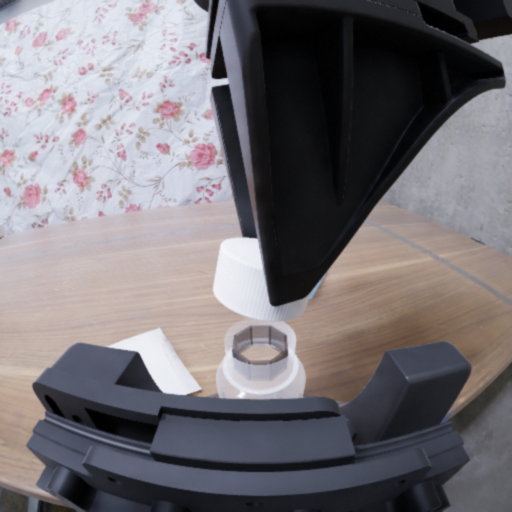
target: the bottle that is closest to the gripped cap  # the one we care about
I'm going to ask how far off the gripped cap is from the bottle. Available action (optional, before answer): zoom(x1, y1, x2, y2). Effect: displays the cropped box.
zoom(190, 230, 340, 380)
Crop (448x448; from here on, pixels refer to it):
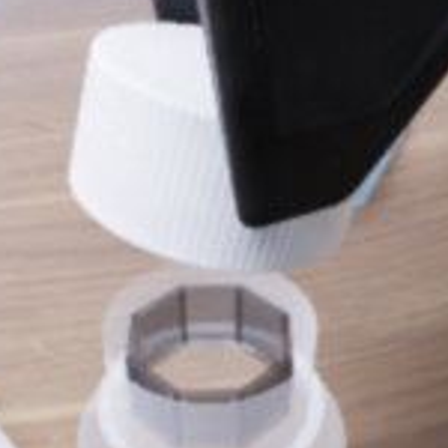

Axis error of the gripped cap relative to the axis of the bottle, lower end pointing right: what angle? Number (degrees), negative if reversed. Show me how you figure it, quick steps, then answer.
Lower end at [209, 195]
10 mm back along its center line: [225, 125]
If it were straight, that would be at [208, 127]
The difference has a component of 17.9 px right
At about 7.95 px/mm, that's 17.9 / 7.95 = 2.3 mm
Its tail end leans asin(2.3 / 10) = 13° that way, so its lower end points left
So: -13

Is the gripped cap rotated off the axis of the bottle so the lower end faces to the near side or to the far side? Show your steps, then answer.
If it were straight, the gripped cap would be seen about 57° from end-on
It's seen about 64° from end-on
Its tail end leans 64 - 57 = 7° to the far side, so its lower end points to the near side
So: near side

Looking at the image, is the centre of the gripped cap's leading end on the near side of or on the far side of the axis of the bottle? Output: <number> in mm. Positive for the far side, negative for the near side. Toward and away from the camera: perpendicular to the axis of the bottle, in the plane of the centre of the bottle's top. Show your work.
Lower end at [209, 195], bottle at [209, 335]
Gap along the axis ≈ 25.4 mm
Pushed straight on, it lands at [210, 335]
Its miss has a component of 0.4 px to the near side
Scale that way ≈ 4.51 px/mm
Offset = 0.4 / 4.51 = 0.1 mm
So: -0.1

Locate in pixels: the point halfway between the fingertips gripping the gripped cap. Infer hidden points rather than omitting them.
[248, 133]

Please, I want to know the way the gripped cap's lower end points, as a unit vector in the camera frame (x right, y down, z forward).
[-0.21, 0.93, 0.30]

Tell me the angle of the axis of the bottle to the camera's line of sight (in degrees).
47°

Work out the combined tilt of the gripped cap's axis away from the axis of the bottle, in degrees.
14°
